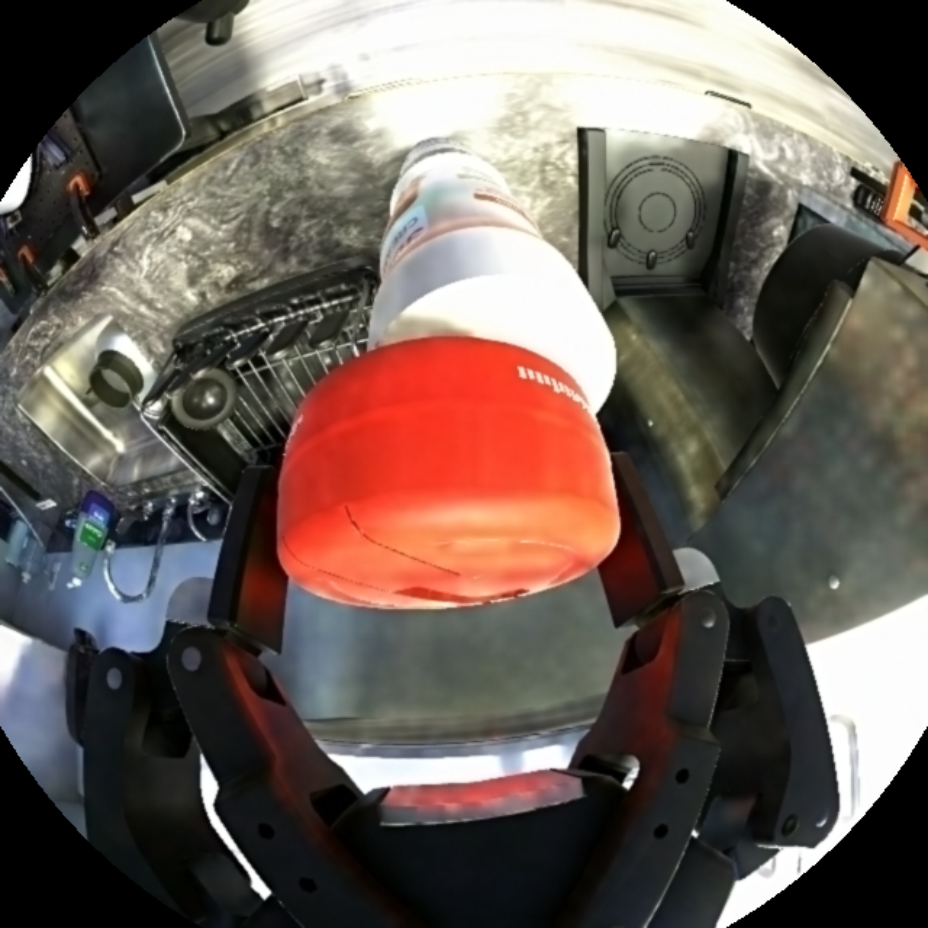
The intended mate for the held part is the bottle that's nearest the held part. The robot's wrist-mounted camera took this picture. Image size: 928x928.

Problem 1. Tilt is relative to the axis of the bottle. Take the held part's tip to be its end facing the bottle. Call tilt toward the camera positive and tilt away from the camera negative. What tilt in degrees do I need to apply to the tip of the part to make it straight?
-5°
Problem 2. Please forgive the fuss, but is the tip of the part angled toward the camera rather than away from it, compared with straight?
Yes
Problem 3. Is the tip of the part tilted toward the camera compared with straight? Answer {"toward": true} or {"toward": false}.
{"toward": true}
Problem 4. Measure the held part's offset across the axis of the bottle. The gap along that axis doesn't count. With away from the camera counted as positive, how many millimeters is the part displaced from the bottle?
5.5 mm
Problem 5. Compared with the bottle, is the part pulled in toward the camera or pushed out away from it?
Pushed out
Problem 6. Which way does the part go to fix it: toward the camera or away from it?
Toward the camera, 5.5 mm.
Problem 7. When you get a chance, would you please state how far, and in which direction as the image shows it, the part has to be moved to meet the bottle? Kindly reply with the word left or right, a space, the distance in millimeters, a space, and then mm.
right 14.9 mm
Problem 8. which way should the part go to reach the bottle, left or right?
right
